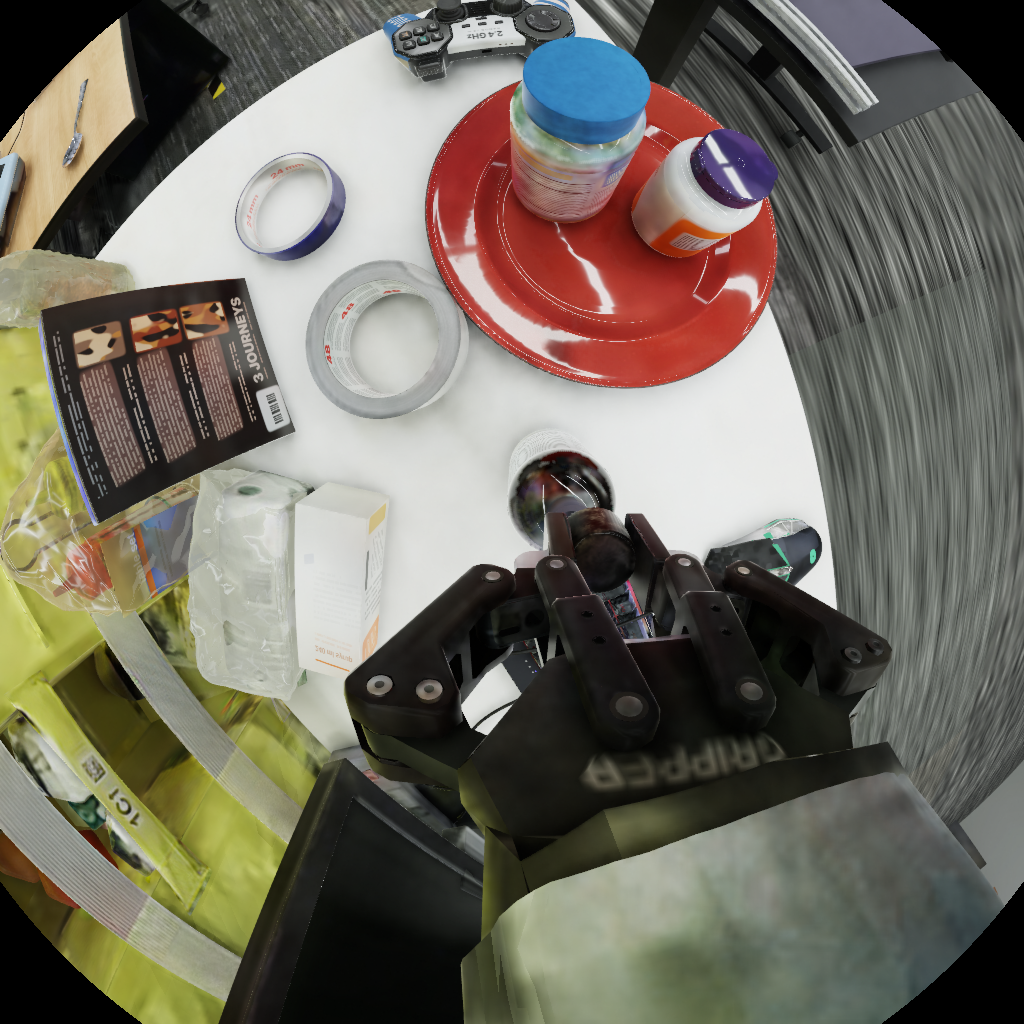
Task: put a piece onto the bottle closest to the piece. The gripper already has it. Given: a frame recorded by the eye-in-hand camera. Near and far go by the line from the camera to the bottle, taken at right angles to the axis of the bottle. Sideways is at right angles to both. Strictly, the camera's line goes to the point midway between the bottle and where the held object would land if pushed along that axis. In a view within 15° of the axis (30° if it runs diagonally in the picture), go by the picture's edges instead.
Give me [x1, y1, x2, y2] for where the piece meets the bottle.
[510, 460, 670, 620]
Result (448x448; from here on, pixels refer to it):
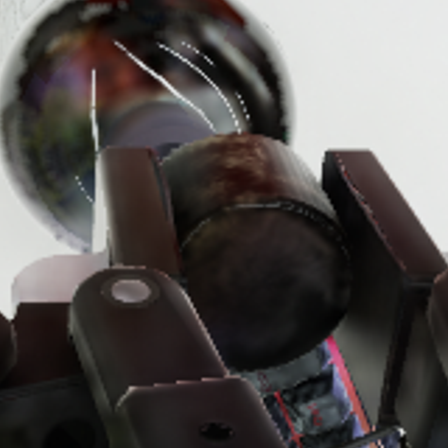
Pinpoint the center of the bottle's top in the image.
(173, 191)
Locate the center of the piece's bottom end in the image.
(229, 217)
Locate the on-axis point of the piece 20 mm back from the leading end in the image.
(256, 291)
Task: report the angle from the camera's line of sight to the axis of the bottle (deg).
22 degrees
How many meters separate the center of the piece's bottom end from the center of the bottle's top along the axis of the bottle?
0.0264 m
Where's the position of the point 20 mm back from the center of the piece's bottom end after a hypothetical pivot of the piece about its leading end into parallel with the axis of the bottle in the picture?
(256, 276)
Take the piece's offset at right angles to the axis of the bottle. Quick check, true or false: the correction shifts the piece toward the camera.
False
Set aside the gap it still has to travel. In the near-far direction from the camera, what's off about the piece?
It's too near the camera.
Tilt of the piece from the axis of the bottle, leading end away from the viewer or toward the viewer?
toward
